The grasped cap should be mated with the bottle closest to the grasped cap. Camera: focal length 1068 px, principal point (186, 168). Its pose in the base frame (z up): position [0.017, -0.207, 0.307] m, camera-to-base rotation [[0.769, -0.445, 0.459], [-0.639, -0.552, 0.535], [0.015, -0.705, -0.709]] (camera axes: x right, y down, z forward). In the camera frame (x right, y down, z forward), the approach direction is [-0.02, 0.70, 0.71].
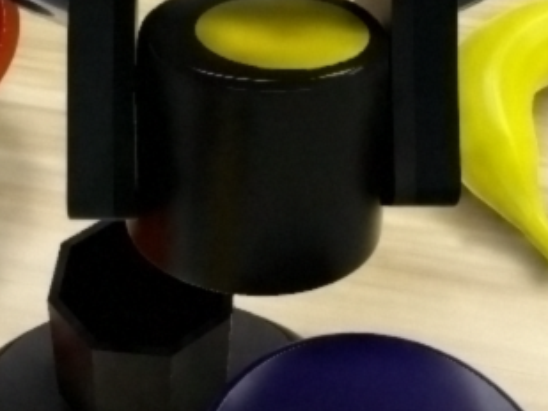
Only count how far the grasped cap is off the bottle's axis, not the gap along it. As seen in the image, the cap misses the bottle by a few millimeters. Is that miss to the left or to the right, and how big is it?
To the right, 14.0 mm

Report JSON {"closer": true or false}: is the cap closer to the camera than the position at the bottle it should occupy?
{"closer": true}

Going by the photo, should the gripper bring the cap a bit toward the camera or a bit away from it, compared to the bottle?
A bit away from the camera, 0.7 mm.

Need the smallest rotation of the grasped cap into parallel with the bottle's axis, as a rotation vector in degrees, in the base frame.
[10, -8, 0]

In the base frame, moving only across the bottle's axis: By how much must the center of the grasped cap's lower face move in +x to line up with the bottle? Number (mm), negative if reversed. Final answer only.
-10.0

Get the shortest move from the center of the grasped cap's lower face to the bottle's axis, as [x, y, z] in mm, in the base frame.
[-10.0, 9.8, 0.0]

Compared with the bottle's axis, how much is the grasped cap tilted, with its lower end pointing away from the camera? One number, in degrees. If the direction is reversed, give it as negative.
-13

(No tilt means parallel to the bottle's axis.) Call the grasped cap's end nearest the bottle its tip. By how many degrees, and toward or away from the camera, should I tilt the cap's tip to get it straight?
13 degrees, away from the camera.

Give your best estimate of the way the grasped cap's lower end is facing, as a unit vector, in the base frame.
[-0.14, -0.18, -0.97]

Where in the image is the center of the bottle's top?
(143, 278)

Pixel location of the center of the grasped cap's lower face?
(253, 217)

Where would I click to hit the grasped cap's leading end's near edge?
(256, 298)

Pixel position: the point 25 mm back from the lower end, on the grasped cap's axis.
(262, 36)

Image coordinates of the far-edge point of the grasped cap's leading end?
(250, 151)

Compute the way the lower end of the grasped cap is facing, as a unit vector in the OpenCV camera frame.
[-0.01, 0.85, 0.53]

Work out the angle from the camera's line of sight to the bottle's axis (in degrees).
39°

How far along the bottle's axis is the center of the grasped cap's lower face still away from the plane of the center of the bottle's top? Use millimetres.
13.9 mm

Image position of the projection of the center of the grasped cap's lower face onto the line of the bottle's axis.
(142, 209)

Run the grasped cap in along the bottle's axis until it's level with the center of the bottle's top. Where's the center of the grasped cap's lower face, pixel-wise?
(247, 286)

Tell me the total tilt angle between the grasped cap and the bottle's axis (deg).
13°
